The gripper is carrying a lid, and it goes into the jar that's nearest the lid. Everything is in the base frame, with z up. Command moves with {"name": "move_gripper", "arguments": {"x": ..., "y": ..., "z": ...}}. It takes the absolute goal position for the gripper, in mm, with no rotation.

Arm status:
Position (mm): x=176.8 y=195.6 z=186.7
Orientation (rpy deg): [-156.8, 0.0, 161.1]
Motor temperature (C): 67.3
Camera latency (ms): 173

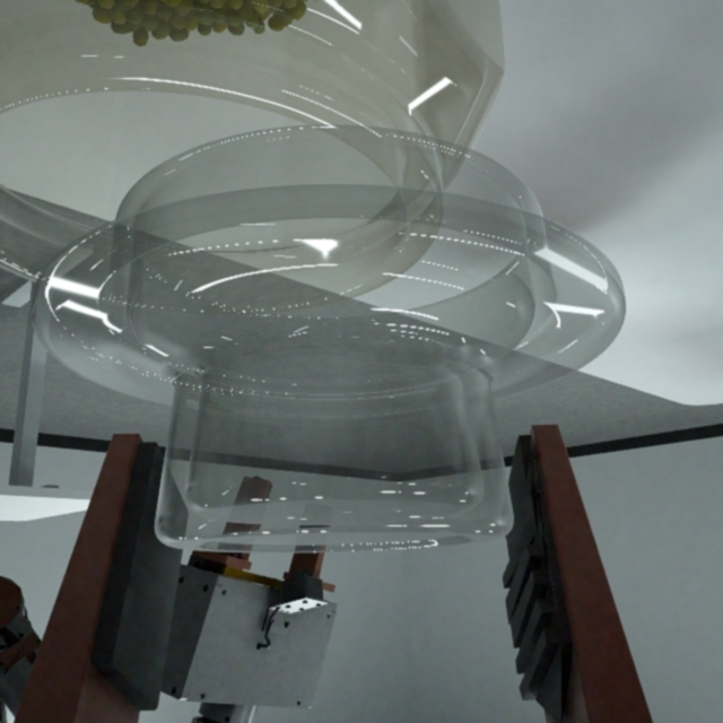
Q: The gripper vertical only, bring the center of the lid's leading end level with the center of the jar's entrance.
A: {"name": "move_gripper", "arguments": {"x": 176.8, "y": 195.6, "z": 181.9}}
